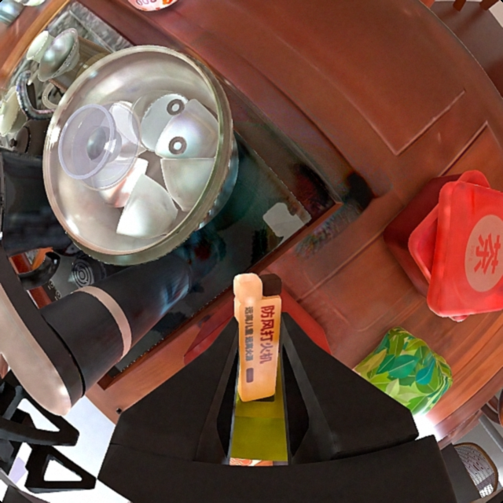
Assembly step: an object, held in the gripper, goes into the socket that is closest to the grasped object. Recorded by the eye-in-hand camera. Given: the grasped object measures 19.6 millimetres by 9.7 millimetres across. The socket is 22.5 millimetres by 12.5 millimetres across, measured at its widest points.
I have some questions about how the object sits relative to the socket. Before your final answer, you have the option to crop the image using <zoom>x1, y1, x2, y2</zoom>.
<zoom>170, 250, 330, 410</zoom>
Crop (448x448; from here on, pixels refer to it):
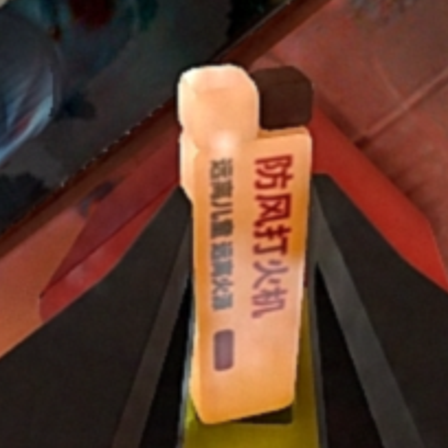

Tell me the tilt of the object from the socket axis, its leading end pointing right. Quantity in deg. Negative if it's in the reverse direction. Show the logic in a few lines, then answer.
Leading end at [241, 402]
50 mm back along its center line: [245, 200]
If it were straight, that would be at [238, 187]
The difference has a component of 5.8 px right
At about 6.03 px/mm, that's 5.8 / 6.03 = 1.0 mm
Its tail end leans asin(1.0 / 50) = 1° that way, so its leading end points left
=> -1

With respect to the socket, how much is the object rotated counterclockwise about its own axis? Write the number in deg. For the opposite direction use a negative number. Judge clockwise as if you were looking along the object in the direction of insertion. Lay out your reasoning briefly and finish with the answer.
Across its leading end, its midline runs from [196, 411] to [285, 392]
Matched to the socket, that would run from [195, 398] to [288, 405]
So it's rolled about 22° counterclockwise
=> +22

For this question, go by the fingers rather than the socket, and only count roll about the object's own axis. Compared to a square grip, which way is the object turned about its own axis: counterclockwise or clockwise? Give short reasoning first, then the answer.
Across its leading end, its midline runs from [196, 411] to [285, 392]
Square in the fingers, that would run from [195, 401] to [288, 402]
So it's rolled about 17° counterclockwise
=> counterclockwise

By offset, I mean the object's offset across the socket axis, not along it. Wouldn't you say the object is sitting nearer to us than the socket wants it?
Yes

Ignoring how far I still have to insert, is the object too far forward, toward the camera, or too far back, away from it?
It's too far forward.

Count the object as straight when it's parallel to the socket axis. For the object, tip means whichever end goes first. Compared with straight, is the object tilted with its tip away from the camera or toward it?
It's tilted with its tip away from the camera.

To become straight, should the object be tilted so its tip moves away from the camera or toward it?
It should be tilted so its tip moves toward the camera.
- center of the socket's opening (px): [240, 402]
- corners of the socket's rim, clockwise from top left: [191, 380], [296, 385], [294, 425], [182, 418]
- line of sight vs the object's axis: 41°
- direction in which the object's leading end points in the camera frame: [0.00, 0.96, 0.27]
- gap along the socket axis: 2.7 mm
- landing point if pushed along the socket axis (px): [241, 411]
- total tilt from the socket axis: 5°
